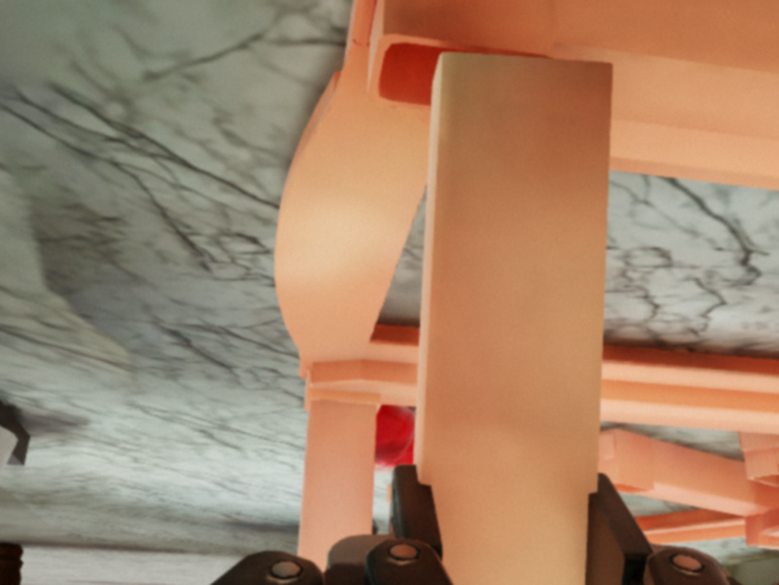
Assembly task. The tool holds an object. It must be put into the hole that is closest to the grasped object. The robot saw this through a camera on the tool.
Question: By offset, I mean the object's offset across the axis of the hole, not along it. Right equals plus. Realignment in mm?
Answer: -13.6 mm

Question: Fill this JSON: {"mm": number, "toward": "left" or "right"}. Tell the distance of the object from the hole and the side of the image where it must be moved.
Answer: {"mm": 13.6, "toward": "left"}

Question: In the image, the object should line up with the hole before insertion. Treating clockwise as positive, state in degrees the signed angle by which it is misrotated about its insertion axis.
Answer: -6°

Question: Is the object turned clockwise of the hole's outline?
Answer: No.

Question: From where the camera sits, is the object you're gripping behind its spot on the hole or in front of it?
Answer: In front

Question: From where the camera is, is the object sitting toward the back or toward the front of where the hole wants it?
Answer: front

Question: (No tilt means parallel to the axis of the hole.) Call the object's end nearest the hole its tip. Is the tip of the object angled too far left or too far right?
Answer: Too far right

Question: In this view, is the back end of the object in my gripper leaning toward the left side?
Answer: Yes

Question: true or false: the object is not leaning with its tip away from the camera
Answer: true

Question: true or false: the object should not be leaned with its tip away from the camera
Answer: false
